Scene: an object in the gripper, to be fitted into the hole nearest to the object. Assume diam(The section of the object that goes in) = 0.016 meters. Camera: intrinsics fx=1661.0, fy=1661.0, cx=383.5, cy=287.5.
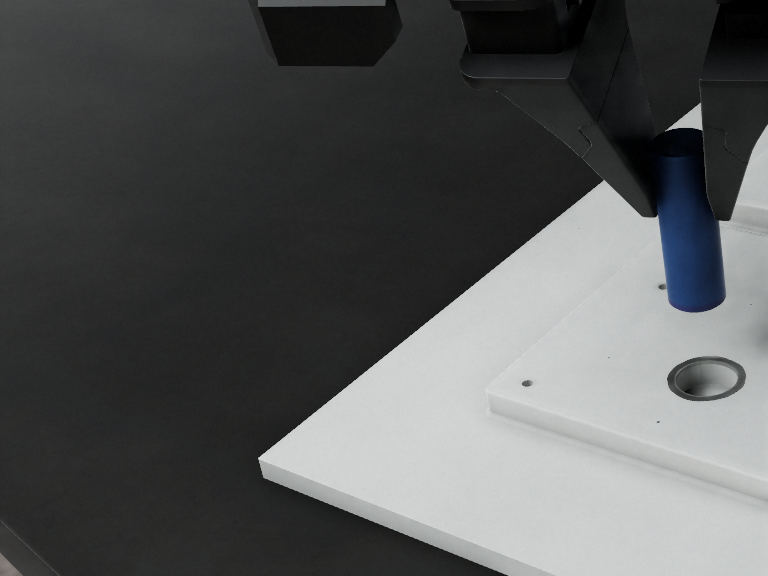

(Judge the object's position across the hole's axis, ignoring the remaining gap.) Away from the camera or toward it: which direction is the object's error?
Away from the camera.
